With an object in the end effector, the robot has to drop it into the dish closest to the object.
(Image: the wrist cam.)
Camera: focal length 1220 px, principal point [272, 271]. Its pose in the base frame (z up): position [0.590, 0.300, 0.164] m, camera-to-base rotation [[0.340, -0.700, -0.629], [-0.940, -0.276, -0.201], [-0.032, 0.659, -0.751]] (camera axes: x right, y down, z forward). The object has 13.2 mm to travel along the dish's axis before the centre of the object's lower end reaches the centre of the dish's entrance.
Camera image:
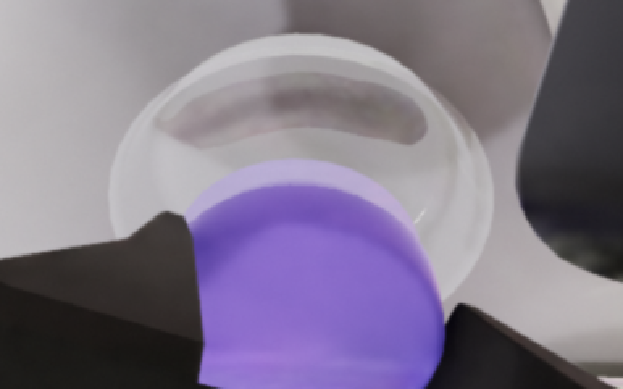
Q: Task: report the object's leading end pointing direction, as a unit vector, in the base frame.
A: [-0.12, -0.02, -0.99]
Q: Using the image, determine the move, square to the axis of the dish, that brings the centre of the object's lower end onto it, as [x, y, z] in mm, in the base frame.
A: [0.2, -0.3, 0.0]
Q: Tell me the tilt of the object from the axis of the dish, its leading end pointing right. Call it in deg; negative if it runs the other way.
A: -1
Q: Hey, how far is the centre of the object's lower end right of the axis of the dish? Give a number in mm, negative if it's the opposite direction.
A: -0.4
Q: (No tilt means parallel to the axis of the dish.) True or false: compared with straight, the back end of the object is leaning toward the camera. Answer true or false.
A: true
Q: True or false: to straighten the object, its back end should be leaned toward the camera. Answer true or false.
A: false
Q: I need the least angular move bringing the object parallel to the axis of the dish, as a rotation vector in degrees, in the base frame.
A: [1, -7, 0]
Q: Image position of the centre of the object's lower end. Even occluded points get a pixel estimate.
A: [296, 267]
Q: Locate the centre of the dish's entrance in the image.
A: [300, 211]
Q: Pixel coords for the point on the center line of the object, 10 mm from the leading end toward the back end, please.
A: [296, 307]
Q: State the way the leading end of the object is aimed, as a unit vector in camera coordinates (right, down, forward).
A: [0.01, -0.57, 0.82]
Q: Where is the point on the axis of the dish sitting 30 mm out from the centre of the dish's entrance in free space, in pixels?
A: [296, 347]
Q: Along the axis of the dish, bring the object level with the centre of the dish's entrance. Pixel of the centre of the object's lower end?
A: [297, 212]
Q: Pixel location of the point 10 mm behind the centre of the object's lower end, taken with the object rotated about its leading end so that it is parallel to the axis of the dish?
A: [294, 314]
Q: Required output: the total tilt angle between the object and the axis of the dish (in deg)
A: 7°
